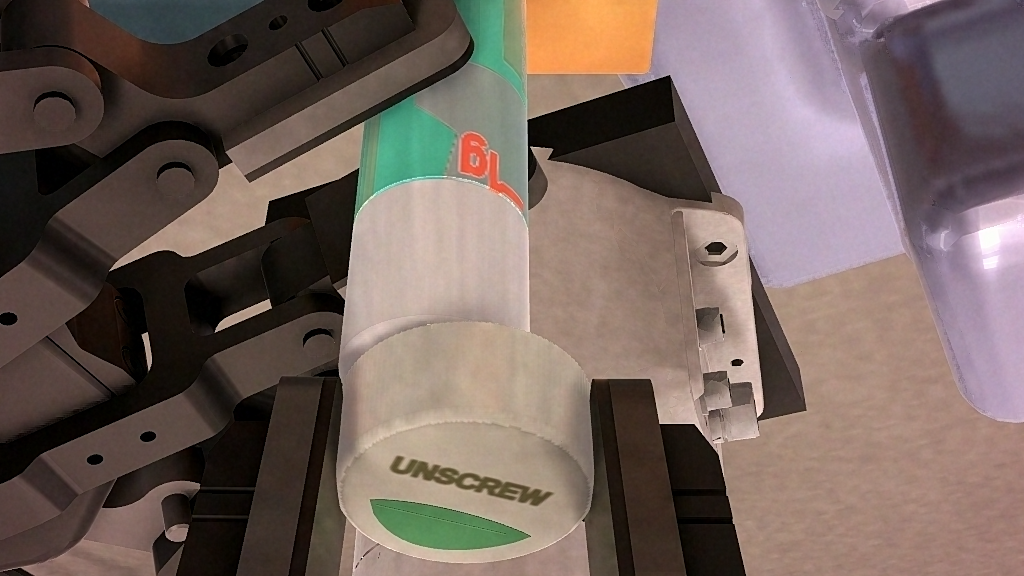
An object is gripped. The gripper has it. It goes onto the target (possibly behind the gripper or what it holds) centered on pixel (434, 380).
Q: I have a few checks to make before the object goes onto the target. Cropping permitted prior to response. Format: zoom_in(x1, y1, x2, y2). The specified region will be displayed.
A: zoom_in(170, 106, 640, 576)
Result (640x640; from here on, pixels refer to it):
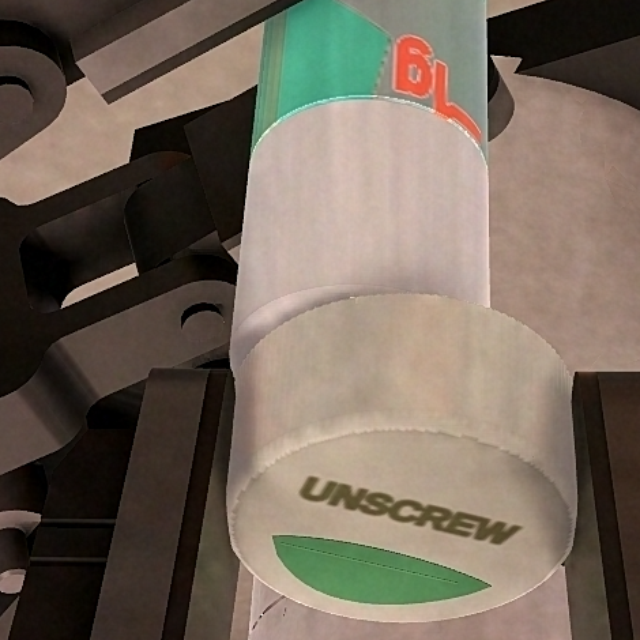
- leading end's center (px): (404, 406)
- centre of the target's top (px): (359, 373)
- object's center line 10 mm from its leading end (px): (402, 495)
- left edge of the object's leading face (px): (231, 401)
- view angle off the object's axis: 52°
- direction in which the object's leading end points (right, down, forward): [-0.01, -0.72, 0.69]
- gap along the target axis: 3.5 mm
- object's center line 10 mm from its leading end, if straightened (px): (401, 501)
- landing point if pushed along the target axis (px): (405, 375)
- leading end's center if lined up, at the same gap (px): (357, 405)

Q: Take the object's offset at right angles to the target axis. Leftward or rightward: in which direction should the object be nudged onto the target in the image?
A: Leftward

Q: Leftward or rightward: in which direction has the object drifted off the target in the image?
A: Rightward

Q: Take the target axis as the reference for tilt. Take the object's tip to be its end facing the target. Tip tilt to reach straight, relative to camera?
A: 5° toward the camera.

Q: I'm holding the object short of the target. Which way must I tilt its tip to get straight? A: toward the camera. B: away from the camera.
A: A
